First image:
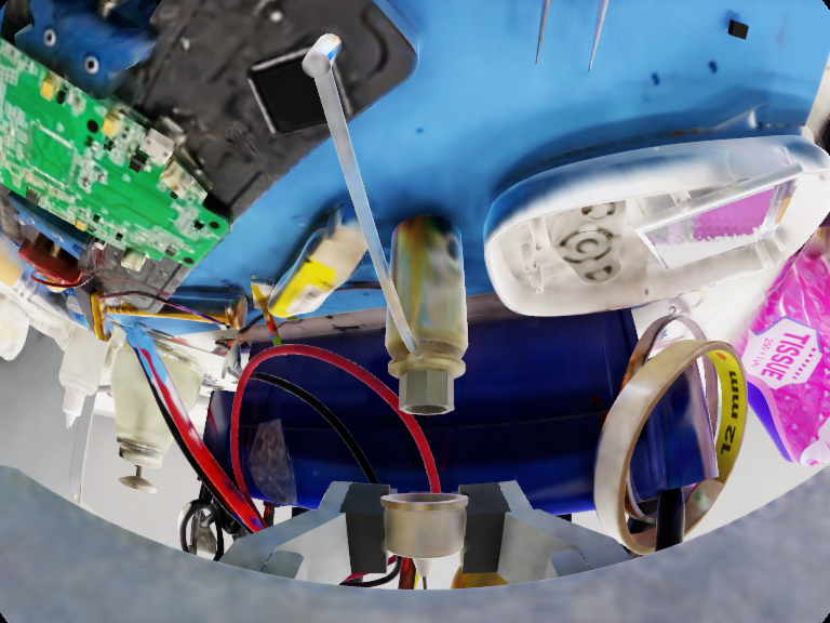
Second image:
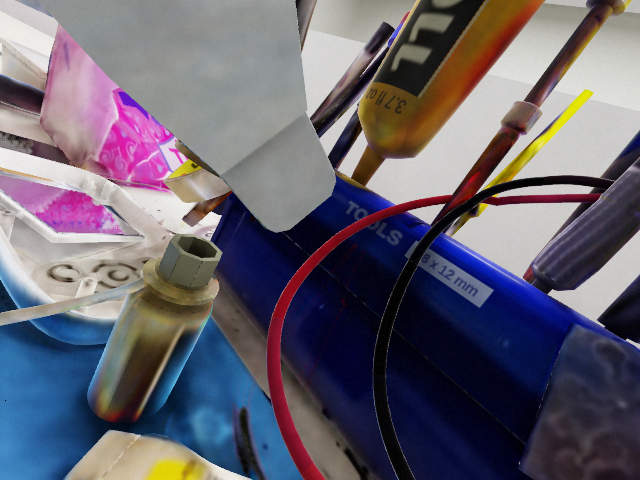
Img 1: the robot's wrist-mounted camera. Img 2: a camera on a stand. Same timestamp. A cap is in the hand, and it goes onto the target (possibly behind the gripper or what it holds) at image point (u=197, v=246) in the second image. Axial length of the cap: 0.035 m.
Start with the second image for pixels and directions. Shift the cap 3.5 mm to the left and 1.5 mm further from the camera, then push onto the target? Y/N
No. That move goes the wrong way. Swing the cap's back end 5° to the left and 2° nearer to the camera, pivoting on its leading end. Move the cap 3.5 mm to the right and 1.5 mm further from the camera. Then slide it straight on.
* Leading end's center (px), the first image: (424, 497)
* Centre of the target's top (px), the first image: (426, 409)
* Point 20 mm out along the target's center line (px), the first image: (425, 489)
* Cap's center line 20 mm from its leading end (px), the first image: (424, 578)
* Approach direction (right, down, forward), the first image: [0.02, -0.88, 0.47]
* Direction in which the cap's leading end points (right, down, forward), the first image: [0.00, -0.92, 0.39]
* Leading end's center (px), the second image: (217, 168)
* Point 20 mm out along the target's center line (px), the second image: (228, 180)
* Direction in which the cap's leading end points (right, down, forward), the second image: [-0.55, 0.82, 0.18]
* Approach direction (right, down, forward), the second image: [-0.49, 0.84, 0.24]
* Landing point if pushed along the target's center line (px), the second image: (183, 244)
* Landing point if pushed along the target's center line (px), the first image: (425, 406)
